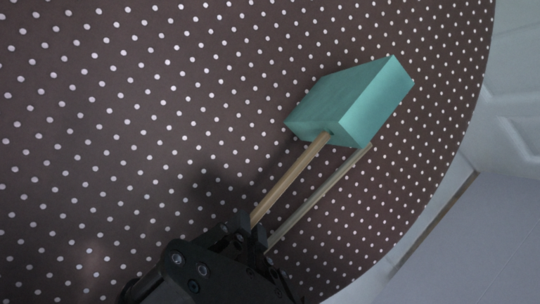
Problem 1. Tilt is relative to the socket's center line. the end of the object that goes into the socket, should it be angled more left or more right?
left

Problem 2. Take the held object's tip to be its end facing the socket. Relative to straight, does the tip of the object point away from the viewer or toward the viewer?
toward
